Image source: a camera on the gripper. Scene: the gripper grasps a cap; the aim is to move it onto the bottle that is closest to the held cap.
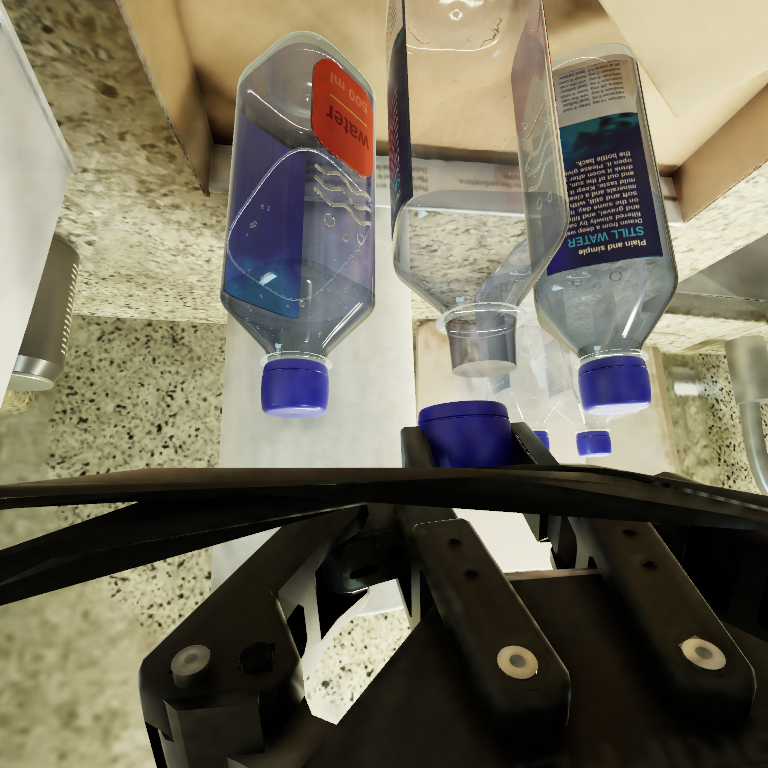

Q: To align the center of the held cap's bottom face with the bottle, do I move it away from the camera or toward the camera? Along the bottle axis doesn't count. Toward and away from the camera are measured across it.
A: Away
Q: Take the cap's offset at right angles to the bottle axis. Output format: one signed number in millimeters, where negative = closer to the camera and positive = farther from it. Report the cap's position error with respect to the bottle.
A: -12.5
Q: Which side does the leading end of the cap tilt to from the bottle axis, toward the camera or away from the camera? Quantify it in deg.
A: 0.8 deg toward
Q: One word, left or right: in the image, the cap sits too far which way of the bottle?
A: left
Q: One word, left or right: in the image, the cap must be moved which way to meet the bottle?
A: right
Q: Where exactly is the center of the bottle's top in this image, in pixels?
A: (484, 369)
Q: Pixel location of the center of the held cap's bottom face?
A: (461, 409)
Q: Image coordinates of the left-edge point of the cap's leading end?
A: (418, 412)
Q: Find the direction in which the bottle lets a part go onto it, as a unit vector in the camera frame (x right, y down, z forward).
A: [-0.02, -0.97, 0.25]
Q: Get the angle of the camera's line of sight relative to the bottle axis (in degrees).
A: 74.5
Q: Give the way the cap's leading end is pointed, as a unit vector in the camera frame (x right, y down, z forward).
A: [-0.05, -0.97, 0.24]
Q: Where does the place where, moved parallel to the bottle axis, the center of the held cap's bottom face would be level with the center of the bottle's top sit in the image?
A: (458, 361)
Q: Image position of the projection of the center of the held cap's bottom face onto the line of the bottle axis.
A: (487, 414)
